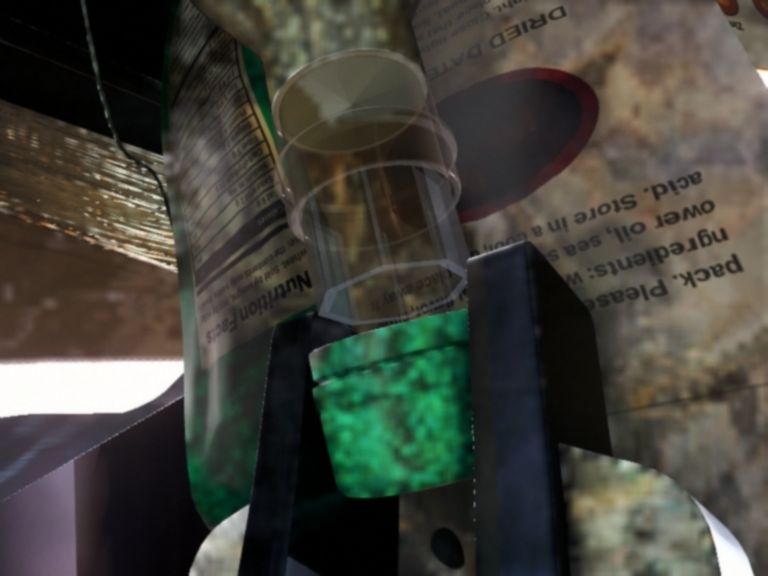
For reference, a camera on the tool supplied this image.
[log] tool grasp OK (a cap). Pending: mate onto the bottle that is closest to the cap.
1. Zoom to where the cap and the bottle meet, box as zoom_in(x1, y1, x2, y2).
zoom_in(260, 160, 610, 510)
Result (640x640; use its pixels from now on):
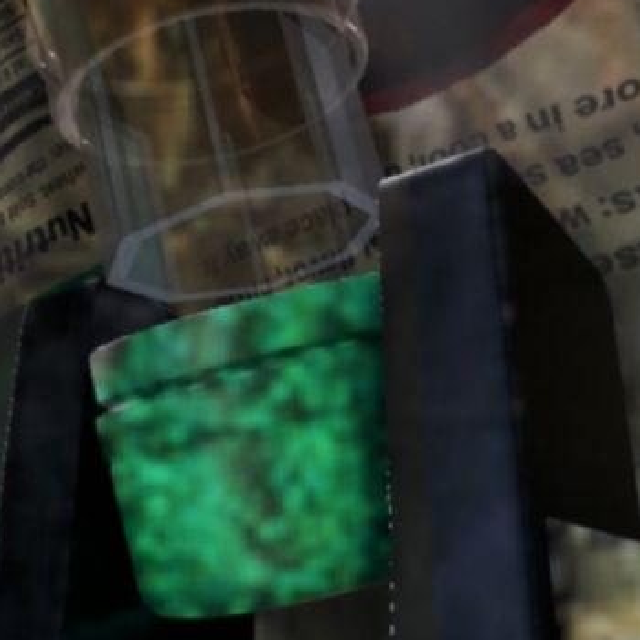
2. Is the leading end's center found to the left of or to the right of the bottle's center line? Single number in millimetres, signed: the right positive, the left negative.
0.1
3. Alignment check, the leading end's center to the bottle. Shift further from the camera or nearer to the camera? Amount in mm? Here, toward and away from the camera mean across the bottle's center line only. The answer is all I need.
further, 0.1 mm
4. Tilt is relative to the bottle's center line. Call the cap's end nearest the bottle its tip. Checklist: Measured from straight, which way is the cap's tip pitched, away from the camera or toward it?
The tip is pitched 12.4° toward the camera.
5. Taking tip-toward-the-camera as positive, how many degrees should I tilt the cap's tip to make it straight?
-12.4 degrees
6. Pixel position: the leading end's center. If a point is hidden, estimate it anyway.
[266, 313]
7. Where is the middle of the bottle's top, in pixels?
[248, 247]
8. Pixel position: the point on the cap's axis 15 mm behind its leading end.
[320, 530]
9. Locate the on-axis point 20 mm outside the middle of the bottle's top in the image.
[315, 530]
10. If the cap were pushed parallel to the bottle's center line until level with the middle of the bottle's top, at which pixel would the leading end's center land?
[250, 246]
